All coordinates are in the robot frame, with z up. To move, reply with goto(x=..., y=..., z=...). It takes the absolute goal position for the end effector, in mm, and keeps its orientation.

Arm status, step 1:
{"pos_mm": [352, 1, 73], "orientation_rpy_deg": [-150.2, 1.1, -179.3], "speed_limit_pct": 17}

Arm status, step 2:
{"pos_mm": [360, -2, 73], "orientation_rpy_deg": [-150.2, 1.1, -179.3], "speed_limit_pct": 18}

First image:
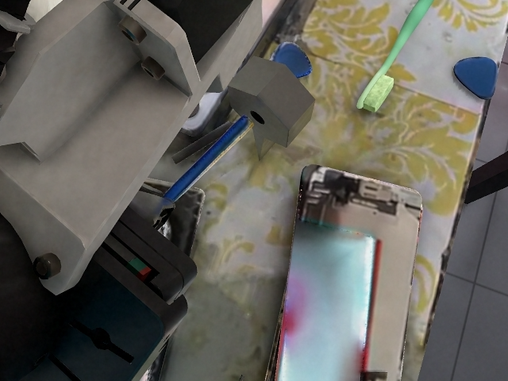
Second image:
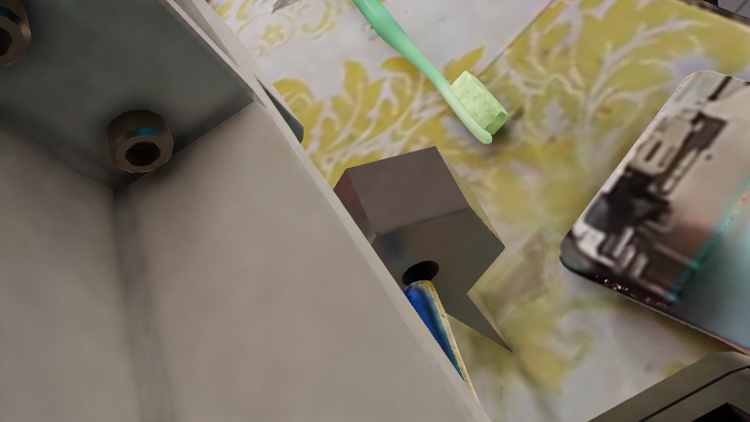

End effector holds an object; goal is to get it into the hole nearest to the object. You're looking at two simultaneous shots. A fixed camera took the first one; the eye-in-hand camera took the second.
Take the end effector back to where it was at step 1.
goto(x=352, y=1, z=73)
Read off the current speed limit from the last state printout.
18%
